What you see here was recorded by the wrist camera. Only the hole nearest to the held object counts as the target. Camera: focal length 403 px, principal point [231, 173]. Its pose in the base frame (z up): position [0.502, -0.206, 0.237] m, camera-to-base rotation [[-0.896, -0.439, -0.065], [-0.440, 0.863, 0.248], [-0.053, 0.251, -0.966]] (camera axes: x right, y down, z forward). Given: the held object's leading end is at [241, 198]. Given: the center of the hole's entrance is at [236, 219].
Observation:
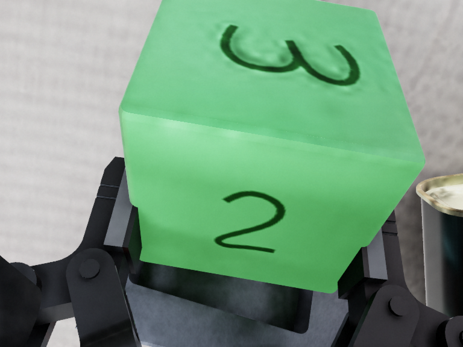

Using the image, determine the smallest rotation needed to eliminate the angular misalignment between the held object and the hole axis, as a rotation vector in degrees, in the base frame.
[-17, -6, -1]

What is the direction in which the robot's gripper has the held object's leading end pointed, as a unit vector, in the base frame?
[-0.23, 0.80, -0.56]

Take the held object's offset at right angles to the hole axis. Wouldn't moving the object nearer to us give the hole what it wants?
Yes

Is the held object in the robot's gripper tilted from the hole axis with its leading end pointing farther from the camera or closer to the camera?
closer

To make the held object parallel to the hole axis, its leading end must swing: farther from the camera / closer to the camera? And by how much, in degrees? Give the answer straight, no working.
18° farther

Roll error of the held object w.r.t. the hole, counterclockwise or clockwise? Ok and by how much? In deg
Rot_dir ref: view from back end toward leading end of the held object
6° counterclockwise

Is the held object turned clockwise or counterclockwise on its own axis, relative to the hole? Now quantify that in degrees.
6° counterclockwise

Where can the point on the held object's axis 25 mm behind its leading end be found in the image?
[250, 156]

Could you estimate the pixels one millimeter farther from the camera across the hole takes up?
2.2

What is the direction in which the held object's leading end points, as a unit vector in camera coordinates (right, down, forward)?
[-0.11, 0.65, 0.75]

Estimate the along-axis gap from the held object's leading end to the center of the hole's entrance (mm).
13

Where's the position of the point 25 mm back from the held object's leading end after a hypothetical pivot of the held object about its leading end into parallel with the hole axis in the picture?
[248, 174]

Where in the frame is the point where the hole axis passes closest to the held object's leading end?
[239, 209]

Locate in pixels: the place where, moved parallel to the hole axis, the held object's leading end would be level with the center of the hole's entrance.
[238, 208]
